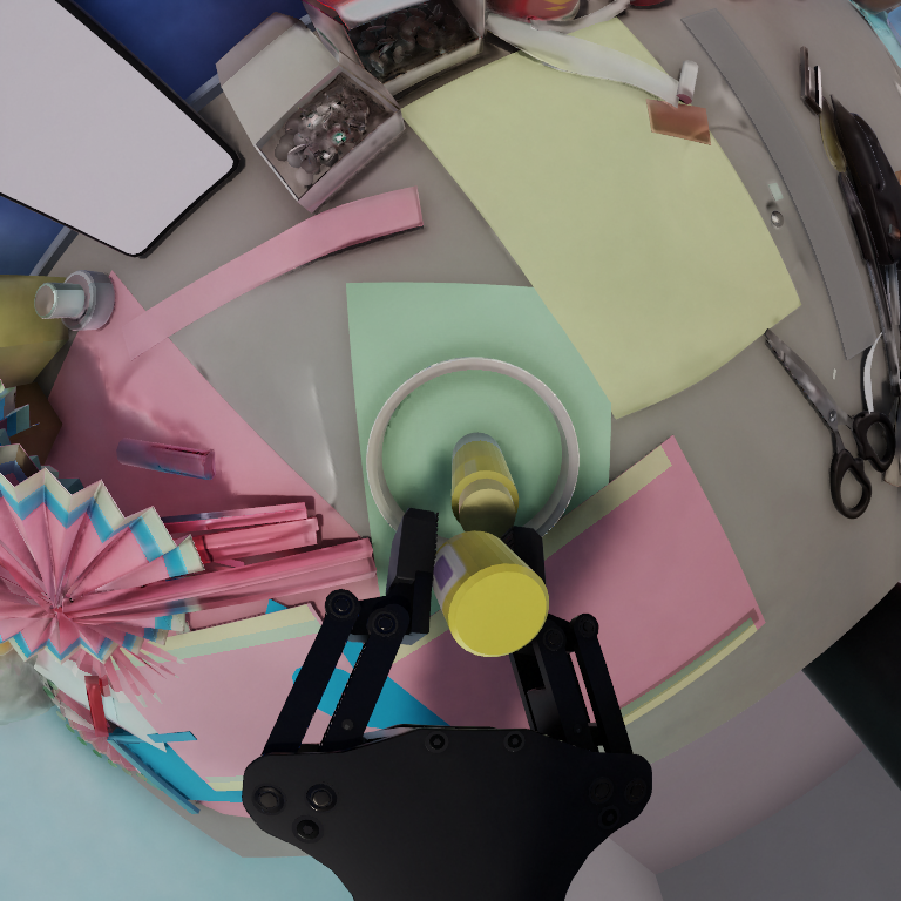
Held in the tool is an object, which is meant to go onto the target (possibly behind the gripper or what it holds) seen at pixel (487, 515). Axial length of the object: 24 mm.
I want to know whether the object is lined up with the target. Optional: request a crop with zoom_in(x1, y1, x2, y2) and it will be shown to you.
zoom_in(340, 460, 610, 730)
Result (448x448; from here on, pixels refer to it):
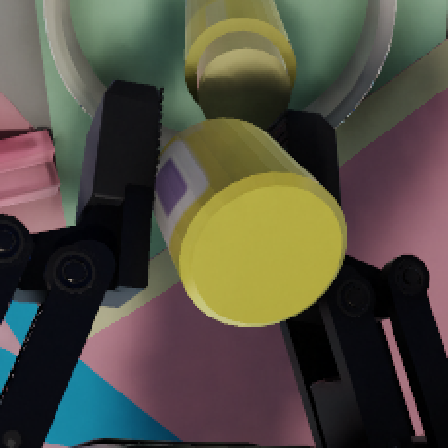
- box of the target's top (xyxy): [196, 47, 291, 135]
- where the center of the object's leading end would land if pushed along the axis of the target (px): (214, 121)
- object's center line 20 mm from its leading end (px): (259, 243)

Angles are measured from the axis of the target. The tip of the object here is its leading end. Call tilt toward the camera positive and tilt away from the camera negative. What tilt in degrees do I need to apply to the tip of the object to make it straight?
+6.9°

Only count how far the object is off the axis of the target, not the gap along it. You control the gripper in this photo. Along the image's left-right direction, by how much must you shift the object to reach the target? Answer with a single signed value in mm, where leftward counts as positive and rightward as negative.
-5.7 mm

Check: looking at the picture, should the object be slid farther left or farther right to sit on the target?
Farther right
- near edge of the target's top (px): (239, 47)
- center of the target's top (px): (244, 92)

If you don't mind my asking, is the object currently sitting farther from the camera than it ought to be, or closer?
farther

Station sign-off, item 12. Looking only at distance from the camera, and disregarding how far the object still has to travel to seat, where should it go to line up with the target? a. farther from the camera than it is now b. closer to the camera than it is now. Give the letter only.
b
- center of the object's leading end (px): (218, 185)
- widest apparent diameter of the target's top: 95 px
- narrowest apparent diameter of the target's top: 86 px
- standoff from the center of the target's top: 22.2 mm

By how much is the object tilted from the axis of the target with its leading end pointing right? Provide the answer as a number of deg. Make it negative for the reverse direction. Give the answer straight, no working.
-13.1

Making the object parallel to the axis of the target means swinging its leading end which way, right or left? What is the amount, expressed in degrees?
right, 13.1°
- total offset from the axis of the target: 7.4 mm
